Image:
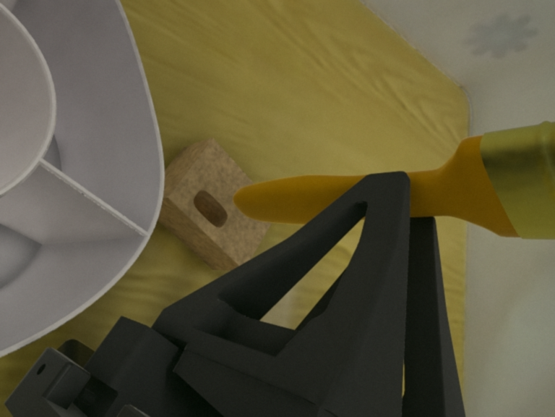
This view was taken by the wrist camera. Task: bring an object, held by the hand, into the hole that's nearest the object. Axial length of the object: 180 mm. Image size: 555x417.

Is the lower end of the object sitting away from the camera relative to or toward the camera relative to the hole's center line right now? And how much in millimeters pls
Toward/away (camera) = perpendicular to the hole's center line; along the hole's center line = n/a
Toward, 6.5 mm
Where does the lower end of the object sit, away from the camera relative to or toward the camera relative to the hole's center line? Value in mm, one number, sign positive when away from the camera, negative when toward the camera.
-6.5
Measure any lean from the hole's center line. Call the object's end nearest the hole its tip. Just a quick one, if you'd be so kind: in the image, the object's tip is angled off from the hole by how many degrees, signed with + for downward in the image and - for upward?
-3°
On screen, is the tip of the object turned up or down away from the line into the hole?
up
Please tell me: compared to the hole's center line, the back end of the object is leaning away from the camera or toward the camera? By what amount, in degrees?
Toward, 1°
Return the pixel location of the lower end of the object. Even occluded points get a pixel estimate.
[239, 204]
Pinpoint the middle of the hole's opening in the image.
[210, 209]
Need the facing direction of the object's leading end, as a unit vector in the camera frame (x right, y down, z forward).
[-0.67, 0.03, 0.74]
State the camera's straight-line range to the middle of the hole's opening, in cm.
23.7 cm
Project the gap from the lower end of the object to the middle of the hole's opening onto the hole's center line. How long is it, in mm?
32.7 mm
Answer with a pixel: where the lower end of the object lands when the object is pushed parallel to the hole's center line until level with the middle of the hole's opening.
[200, 210]
